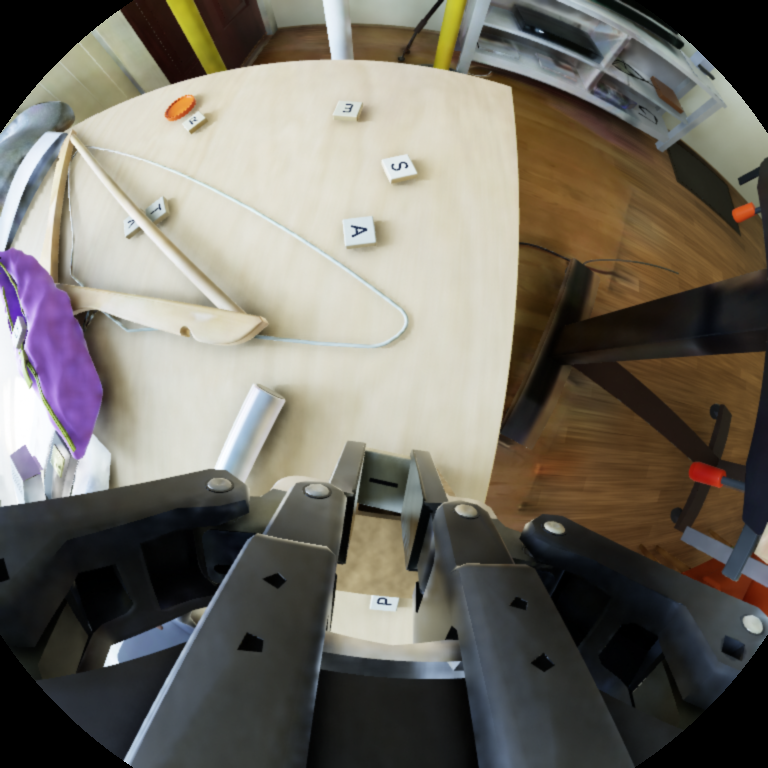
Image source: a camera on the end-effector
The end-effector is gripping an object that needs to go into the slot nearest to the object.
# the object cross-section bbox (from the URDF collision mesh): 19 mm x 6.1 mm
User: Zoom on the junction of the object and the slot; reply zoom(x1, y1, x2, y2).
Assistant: zoom(320, 430, 450, 560)
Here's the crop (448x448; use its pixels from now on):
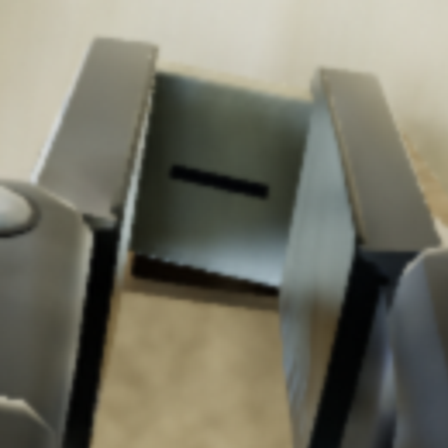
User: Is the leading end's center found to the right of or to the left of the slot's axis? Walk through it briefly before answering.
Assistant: Leading end at (210, 261), slot at (232, 276)
Gap along the axis ≈ 2.5 mm
Pushed straight in, it lands at (206, 283)
Its miss has a component of 23.6 px to the left
Scale that way ≈ 9.91 px/mm
Offset = 23.6 / 9.91 = 2.4 mm
So: left
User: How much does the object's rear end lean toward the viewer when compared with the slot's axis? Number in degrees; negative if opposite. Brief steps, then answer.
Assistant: Leading end at (210, 261)
10 mm back along its center line: (226, 168)
If it were straight, that would be at (226, 169)
The difference has a component of 0.5 px away from the viewer
At about 3.15 px/mm, that's 0.5 / 3.15 = 0.2 mm
Its rear end leans asin(0.2 / 10) = 1° that way, so its leading end points toward the viewer
So: -1
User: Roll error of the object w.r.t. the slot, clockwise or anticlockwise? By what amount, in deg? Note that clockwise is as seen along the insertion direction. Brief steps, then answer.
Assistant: Across its leading end, its midline runs from (120, 239) to (304, 282)
Matched to the slot, that would run from (115, 247) to (304, 273)
So it's rolled about 15° clockwise
So: 15° clockwise
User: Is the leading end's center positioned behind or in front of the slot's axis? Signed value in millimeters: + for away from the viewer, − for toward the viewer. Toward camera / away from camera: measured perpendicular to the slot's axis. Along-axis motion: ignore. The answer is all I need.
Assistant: -2.9
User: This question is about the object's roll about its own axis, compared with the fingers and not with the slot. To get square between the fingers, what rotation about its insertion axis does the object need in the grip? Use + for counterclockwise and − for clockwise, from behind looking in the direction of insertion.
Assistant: 14°
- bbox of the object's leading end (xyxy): [110, 230, 308, 293]
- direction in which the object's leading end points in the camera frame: [-0.16, 0.99, 0.00]
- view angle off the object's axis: 68°
